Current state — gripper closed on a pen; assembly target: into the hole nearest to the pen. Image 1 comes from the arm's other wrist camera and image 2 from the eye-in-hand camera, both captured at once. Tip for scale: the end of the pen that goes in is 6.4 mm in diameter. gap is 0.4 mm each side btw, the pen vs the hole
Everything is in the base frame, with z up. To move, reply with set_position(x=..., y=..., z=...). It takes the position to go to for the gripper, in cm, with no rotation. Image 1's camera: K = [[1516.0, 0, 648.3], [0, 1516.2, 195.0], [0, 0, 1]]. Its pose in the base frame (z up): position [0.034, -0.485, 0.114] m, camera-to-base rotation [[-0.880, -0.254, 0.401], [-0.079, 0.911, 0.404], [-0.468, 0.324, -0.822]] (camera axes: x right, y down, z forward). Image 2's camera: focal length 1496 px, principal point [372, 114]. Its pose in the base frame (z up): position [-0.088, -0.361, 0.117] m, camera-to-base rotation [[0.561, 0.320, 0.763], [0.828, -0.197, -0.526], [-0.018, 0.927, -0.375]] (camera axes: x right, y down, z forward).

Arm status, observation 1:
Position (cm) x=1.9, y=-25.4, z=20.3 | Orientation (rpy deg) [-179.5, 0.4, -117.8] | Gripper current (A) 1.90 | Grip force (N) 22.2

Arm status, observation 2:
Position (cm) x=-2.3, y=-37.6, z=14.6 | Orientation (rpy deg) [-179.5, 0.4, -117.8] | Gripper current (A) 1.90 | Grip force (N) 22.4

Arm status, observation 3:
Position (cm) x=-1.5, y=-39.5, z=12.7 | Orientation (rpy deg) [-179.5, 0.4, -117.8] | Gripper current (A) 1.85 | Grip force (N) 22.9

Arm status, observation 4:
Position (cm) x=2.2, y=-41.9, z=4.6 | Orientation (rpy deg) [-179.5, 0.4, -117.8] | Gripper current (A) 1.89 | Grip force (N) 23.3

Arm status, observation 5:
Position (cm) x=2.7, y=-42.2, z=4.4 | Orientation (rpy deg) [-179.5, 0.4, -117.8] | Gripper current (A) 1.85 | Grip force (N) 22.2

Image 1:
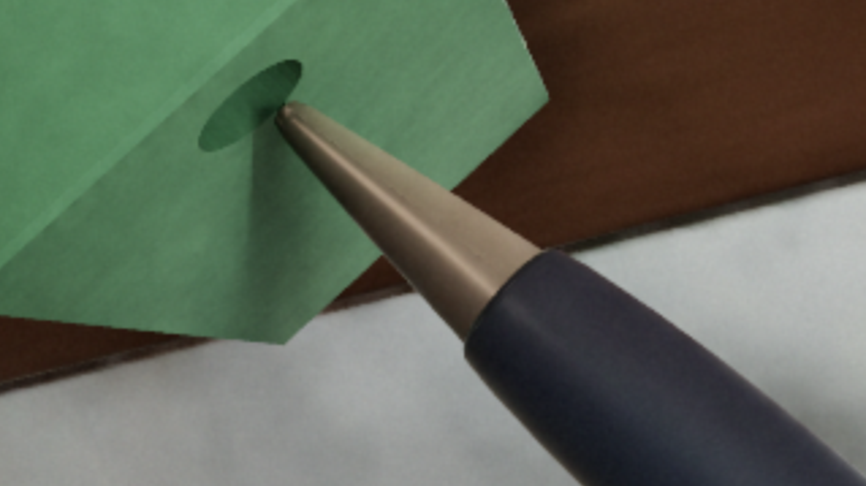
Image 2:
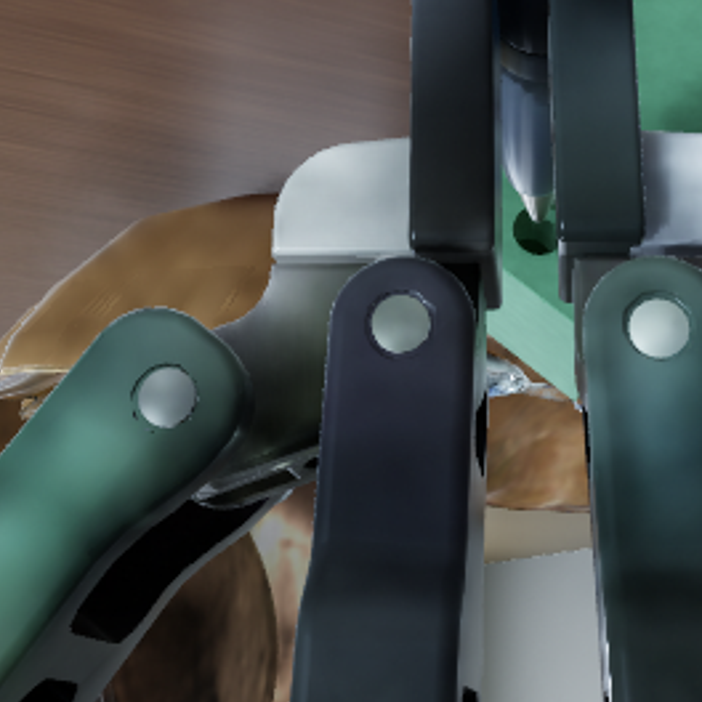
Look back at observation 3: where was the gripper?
x=-1.5, y=-39.5, z=12.7
